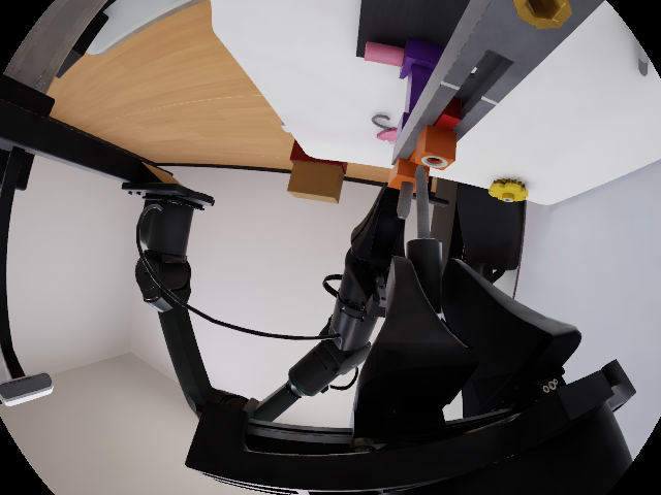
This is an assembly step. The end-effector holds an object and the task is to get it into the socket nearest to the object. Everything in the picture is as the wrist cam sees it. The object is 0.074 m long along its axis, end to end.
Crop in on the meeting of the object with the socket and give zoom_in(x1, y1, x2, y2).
zoom_in(380, 120, 490, 230)
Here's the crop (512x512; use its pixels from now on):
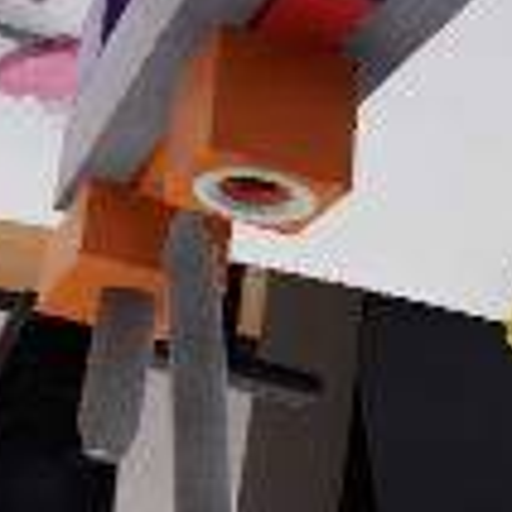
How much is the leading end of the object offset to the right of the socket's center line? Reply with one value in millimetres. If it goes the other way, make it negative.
-7.7
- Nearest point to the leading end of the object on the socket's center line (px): [249, 249]
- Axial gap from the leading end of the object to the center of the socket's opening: 6.9 mm
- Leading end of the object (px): [185, 211]
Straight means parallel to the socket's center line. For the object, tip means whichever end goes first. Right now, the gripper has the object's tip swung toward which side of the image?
Left
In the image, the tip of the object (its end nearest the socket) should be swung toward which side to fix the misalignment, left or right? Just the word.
right
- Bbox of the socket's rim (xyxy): [212, 178, 296, 214]
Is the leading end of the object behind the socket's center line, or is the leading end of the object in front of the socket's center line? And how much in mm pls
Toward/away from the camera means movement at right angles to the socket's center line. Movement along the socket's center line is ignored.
8.5 mm in front
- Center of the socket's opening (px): [254, 196]
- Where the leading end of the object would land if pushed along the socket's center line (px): [192, 156]
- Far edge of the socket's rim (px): [251, 213]
